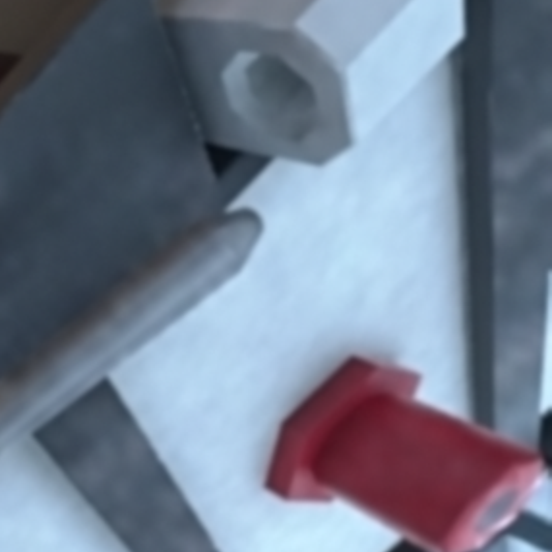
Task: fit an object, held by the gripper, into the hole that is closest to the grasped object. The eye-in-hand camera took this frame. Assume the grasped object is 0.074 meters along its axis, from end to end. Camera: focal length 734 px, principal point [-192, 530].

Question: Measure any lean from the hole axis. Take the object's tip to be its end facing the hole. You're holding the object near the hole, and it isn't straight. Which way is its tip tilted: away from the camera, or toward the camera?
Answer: toward
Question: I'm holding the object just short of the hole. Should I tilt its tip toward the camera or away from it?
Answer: Away from the camera.
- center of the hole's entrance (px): [270, 97]
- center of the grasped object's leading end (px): [255, 216]
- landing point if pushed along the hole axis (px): [355, 115]
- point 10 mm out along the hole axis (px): [188, 183]
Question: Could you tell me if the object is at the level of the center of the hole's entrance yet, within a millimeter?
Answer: no
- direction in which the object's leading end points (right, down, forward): [0.75, -0.60, -0.29]
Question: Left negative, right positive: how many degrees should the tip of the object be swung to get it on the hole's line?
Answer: -8°
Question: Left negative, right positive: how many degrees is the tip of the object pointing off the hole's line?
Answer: 8°
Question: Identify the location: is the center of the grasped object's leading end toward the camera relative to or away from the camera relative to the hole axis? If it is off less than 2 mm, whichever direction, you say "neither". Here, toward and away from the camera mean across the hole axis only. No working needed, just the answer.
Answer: toward
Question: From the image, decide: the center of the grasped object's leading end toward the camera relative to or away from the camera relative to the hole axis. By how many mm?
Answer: toward, 5.3 mm
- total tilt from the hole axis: 10°
